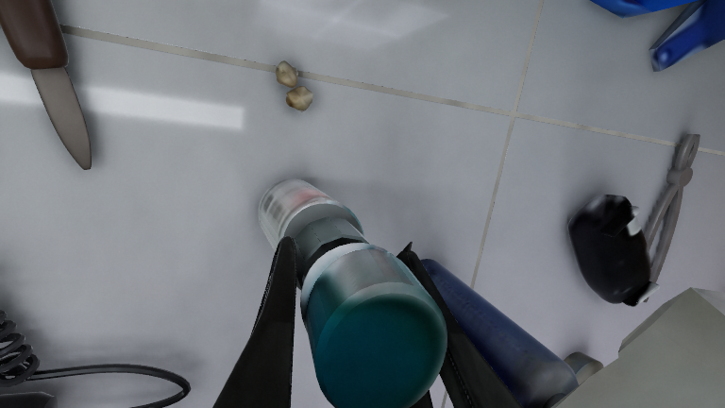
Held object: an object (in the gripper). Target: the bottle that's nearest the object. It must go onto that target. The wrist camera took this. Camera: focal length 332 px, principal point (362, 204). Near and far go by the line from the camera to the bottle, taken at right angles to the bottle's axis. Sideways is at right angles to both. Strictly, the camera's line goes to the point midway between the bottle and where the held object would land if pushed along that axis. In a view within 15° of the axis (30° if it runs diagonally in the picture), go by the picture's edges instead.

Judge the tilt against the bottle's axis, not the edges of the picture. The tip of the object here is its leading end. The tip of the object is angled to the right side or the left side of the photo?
It is angled to the right side.
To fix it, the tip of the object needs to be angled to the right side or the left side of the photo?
It needs to be angled to the left side.
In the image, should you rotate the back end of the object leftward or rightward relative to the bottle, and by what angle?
Rightward, 7°
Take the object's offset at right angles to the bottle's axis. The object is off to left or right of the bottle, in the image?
Left
